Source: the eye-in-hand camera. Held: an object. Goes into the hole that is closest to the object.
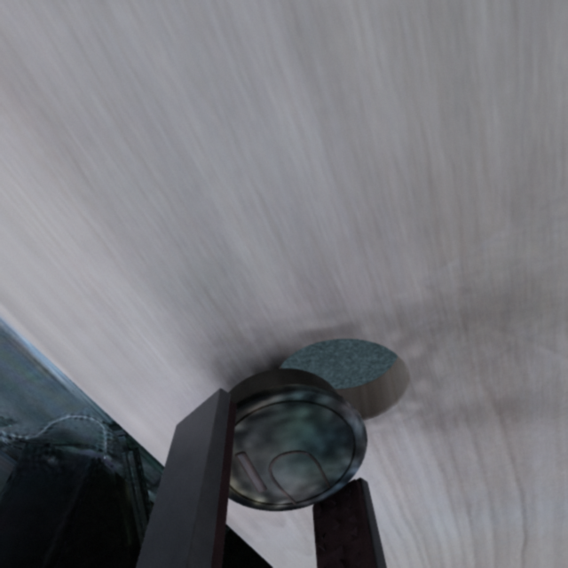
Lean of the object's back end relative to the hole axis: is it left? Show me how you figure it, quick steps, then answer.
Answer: Leading end at (280, 421)
10 mm back along its center line: (283, 444)
If it were straight, that would be at (279, 450)
The difference has a component of 5.0 px right
At about 3.24 px/mm, that's 5.0 / 3.24 = 1.5 mm
Its back end leans asin(1.5 / 10) = 9° that way, so its leading end points left
Final answer: no

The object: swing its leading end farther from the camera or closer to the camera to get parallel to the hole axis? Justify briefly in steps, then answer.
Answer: If it were straight, the object would be seen about 57° from end-on
It's seen about 42° from end-on
Its back end leans 57 - 42 = 15° closer to the camera, so its leading end points farther from the camera
Final answer: closer

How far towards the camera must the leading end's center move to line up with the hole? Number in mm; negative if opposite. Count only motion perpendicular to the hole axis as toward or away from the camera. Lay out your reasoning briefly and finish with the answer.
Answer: Leading end at (280, 421), hole at (341, 385)
Gap along the axis ≈ 10.4 mm
Pushed straight in, it lands at (280, 395)
Its miss has a component of 8.2 px farther from the camera
Scale that way ≈ 1.82 px/mm
Offset = 8.2 / 1.82 = 4.5 mm
Final answer: +4.5

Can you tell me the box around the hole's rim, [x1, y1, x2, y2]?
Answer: [274, 339, 408, 423]

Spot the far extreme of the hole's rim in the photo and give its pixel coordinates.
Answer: (339, 423)

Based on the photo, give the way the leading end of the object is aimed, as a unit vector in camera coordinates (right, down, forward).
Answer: [-0.13, -0.41, 0.90]

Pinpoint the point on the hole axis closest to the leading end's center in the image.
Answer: (343, 412)
